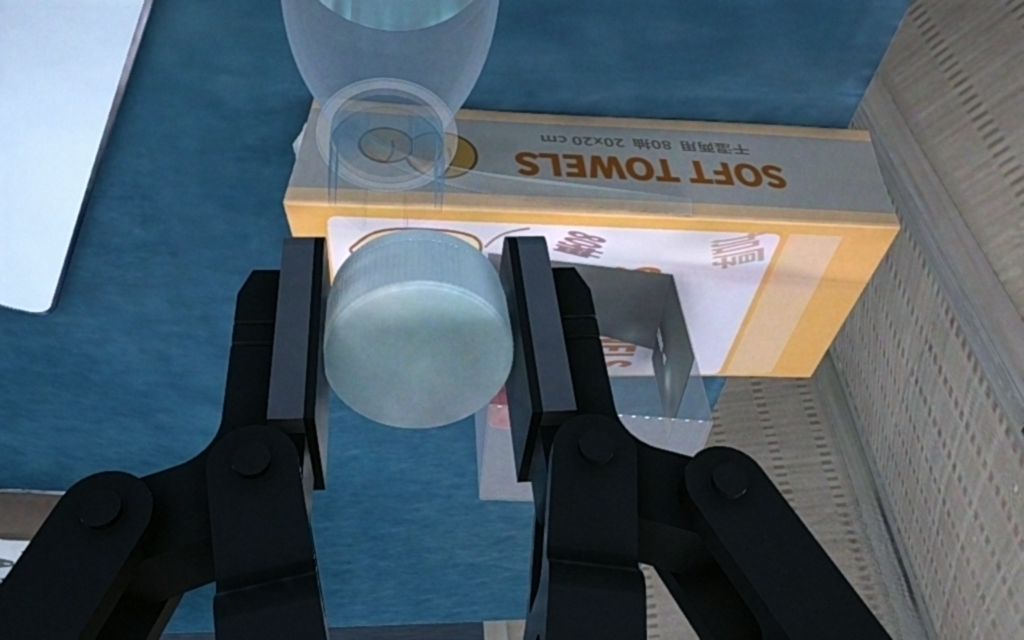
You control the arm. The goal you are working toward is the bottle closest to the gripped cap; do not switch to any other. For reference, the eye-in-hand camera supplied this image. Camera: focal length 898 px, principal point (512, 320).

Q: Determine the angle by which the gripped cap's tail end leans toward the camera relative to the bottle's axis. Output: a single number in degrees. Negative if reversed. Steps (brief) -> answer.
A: If it were straight, the gripped cap would be seen about 50° from end-on
It's seen about 36° from end-on
Its tail end leans 50 - 36 = 14° toward the camera, so its leading end points away from the camera
So: 14

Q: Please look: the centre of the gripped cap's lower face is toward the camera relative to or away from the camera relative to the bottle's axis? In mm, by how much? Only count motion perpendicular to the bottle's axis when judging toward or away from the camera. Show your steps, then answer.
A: Leading end at (417, 302), bottle at (386, 192)
Gap along the axis ≈ 37.8 mm
Pushed straight on, it lands at (415, 160)
Its miss has a component of 33.5 px toward the camera
Scale that way ≈ 3.63 px/mm
Offset = 33.5 / 3.63 = 9.2 mm
So: 9.2 mm toward
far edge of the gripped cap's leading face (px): (416, 368)
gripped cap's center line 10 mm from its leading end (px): (418, 337)
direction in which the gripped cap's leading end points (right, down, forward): [-0.11, -0.60, 0.79]
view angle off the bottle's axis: 43 degrees
